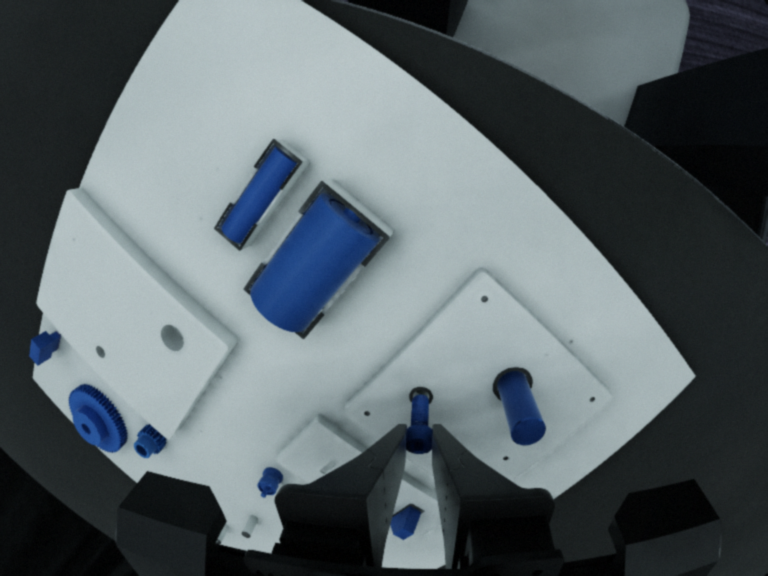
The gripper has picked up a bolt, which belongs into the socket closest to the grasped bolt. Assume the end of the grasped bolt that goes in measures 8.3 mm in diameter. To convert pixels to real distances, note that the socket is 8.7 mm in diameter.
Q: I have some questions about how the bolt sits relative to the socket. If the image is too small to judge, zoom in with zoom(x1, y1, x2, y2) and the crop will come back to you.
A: zoom(360, 370, 460, 470)
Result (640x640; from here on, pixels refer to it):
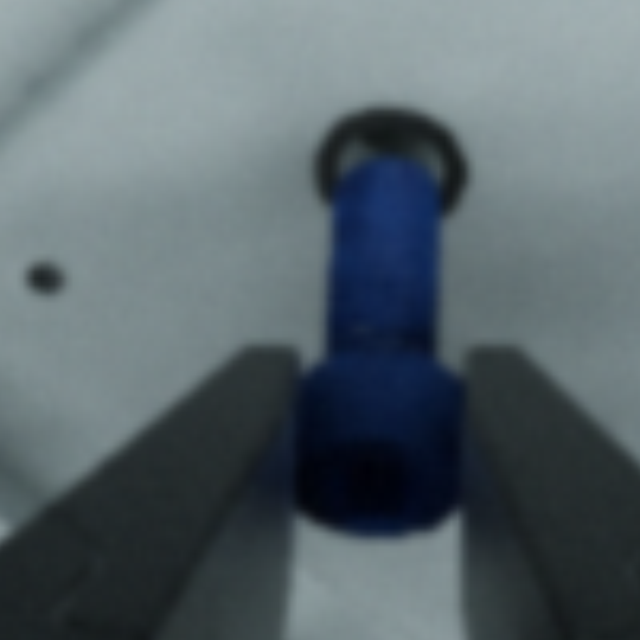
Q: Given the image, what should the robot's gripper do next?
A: Tilt the bolt's back end 15 deg towards the camera, pivoting on its leading end. Shift the bolt 6.6 mm away from the camera. Then guide it straight in.
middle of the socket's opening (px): [390, 172]
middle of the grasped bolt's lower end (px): [386, 192]
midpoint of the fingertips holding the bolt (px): [396, 383]
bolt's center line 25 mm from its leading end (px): [380, 451]
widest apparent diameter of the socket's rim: 106 px
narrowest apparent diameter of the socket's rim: 86 px
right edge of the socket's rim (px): [443, 174]
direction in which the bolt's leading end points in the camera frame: [0.08, -0.53, 0.84]
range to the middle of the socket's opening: 21.1 cm
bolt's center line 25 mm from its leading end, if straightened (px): [375, 390]
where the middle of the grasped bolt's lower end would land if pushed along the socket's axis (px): [391, 105]
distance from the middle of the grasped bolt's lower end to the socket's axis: 6.6 mm
